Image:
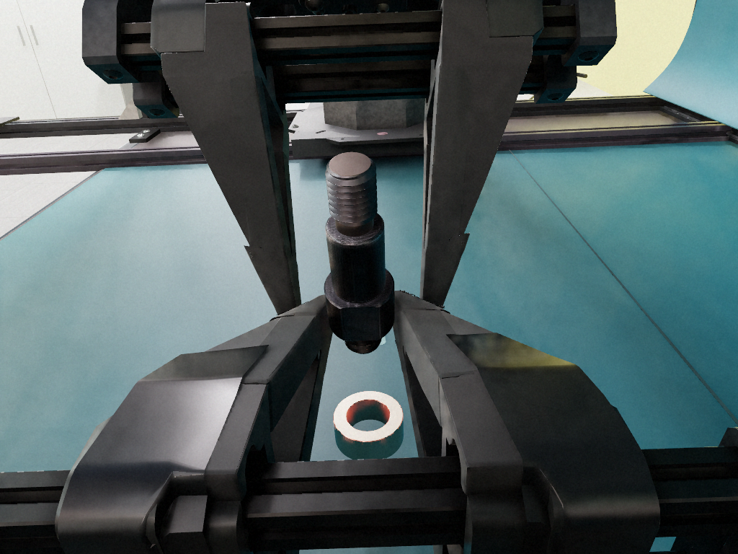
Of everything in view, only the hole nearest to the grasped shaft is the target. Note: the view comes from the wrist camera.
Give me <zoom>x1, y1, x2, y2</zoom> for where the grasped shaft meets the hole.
<zoom>240, 180, 530, 470</zoom>
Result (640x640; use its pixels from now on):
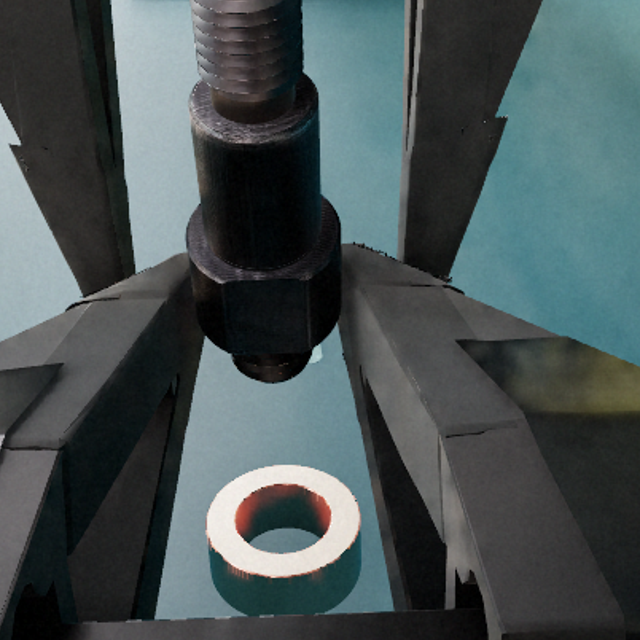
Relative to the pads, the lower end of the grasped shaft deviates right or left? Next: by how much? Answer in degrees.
0°
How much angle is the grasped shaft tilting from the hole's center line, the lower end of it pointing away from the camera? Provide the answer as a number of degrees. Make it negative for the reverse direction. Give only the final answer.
+16
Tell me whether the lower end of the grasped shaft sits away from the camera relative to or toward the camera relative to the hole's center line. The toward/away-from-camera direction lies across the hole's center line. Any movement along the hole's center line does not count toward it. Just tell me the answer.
toward
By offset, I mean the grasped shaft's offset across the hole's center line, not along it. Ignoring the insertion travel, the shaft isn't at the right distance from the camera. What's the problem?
It's too close to the camera.
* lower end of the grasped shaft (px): [271, 354]
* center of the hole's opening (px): [283, 517]
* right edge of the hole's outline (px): [330, 514]
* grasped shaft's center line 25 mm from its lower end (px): [262, 237]
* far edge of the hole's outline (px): [280, 484]
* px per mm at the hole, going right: 6.2
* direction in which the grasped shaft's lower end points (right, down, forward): [0.04, 0.70, 0.72]
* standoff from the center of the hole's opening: 34 mm
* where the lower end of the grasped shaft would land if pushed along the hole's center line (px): [282, 528]
